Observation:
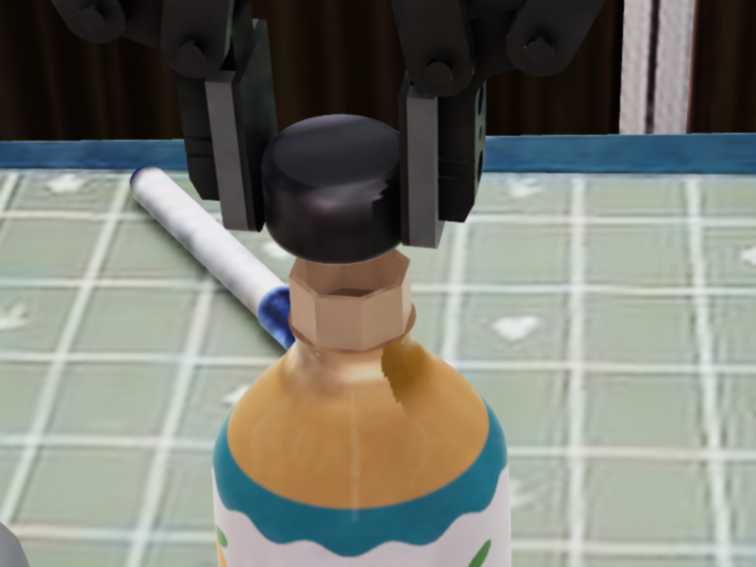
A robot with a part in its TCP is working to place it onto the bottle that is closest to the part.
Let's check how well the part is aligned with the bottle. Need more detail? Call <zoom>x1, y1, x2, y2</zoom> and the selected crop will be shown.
<zoom>200, 120, 460, 380</zoom>
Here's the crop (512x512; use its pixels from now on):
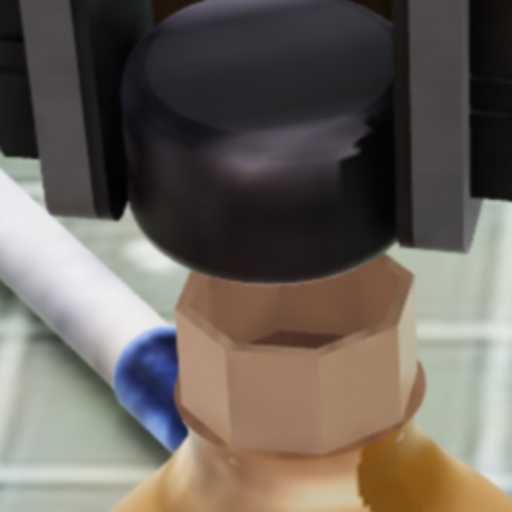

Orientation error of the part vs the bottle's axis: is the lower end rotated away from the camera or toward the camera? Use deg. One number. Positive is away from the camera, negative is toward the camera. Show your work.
If it were straight, the part would be seen about 58° from end-on
It's seen about 55° from end-on
Its tail end leans 58 - 55 = 3° toward the camera, so its lower end points away from the camera
So: 3

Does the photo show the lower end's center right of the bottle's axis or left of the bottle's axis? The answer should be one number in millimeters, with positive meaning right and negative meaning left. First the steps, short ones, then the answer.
Lower end at (276, 206), bottle at (293, 290)
Gap along the axis ≈ 7.3 mm
Pushed straight on, it lands at (279, 267)
Its miss has a component of 12.7 px left
Scale that way ≈ 9.81 px/mm
Offset = 12.7 / 9.81 = 1.3 mm
So: -1.3

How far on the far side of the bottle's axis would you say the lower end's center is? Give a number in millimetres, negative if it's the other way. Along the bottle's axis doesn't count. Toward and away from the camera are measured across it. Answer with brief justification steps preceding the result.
Lower end at (276, 206), bottle at (293, 290)
Gap along the axis ≈ 7.3 mm
Pushed straight on, it lands at (279, 267)
Its miss has a component of 24.3 px away from the camera
Scale that way ≈ 5.31 px/mm
Offset = 24.3 / 5.31 = 4.6 mm
So: 4.6

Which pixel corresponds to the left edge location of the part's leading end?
(131, 212)

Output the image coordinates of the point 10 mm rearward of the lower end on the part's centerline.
(273, 125)

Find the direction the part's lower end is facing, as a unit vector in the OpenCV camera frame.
[0.02, 0.80, 0.60]

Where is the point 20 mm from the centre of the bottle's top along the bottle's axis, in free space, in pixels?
(284, 121)

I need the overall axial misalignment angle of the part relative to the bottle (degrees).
4
